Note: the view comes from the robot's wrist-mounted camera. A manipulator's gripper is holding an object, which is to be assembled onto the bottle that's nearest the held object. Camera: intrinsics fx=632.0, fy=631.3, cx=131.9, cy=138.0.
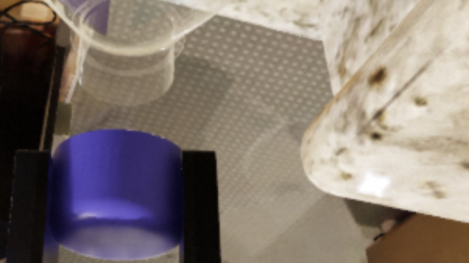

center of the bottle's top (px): (124, 75)
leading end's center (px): (120, 161)
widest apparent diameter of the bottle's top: 98 px
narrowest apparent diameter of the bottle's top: 65 px
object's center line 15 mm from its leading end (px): (117, 221)
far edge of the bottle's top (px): (122, 106)
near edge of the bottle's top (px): (126, 39)
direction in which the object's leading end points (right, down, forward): [0.04, -0.88, 0.48]
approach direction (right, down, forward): [0.04, -0.81, 0.59]
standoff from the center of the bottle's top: 2.8 cm
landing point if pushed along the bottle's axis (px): (126, 70)
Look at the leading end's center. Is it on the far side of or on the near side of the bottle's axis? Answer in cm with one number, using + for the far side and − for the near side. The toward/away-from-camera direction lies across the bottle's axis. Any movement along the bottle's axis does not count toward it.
-0.2
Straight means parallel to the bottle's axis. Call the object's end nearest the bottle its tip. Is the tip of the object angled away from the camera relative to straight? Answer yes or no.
no
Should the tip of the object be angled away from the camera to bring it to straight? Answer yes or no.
yes
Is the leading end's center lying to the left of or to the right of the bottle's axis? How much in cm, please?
0.0 cm
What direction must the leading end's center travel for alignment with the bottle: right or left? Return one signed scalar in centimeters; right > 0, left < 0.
0.0
